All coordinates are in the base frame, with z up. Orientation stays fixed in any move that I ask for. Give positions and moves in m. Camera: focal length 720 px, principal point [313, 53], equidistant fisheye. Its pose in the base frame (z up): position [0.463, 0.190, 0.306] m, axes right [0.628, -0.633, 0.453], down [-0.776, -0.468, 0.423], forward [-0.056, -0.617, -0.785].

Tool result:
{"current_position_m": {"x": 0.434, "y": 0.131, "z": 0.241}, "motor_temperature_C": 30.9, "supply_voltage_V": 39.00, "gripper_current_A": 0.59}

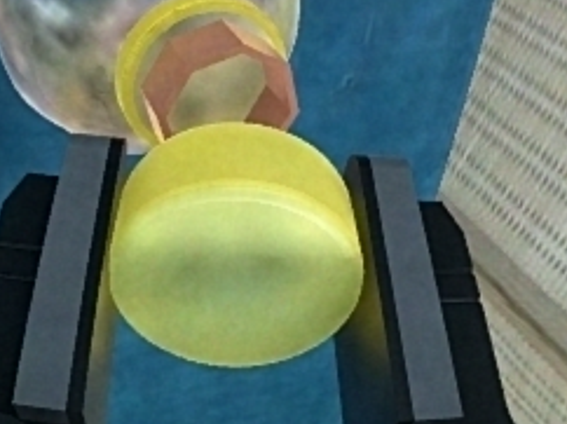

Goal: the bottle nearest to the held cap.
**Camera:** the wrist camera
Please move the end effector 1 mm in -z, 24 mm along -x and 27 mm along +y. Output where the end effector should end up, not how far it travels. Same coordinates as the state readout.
{"x": 0.410, "y": 0.158, "z": 0.240}
